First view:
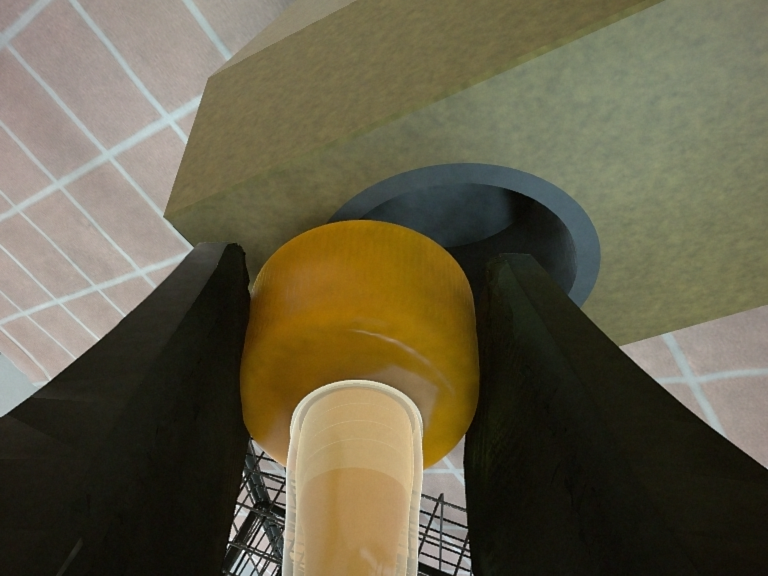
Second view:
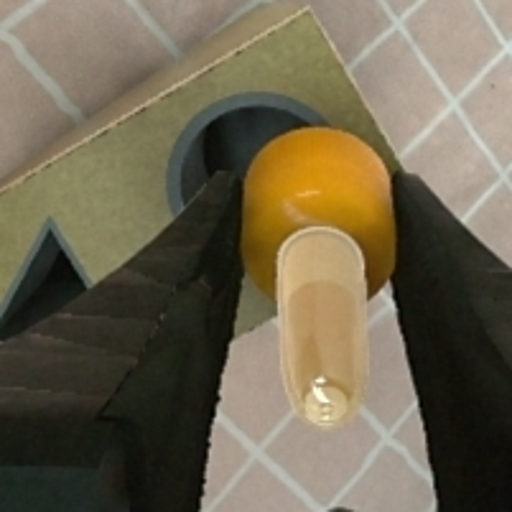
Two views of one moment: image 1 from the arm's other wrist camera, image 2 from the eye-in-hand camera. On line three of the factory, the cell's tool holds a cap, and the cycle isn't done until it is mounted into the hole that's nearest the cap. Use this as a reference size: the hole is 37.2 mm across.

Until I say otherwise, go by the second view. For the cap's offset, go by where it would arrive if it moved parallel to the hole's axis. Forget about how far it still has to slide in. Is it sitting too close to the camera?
Yes
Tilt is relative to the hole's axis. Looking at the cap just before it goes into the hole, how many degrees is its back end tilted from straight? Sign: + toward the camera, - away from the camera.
-12°
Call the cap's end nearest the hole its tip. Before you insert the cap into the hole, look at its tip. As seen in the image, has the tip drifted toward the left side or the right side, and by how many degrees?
The left side, 3 degrees
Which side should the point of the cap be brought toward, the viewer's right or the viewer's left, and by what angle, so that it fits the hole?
The viewer's right, 3°
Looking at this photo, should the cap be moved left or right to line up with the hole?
It should be moved left.
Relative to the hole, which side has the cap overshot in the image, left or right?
Right
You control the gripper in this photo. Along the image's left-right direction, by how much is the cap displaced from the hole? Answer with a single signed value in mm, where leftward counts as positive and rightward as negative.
-13.4 mm
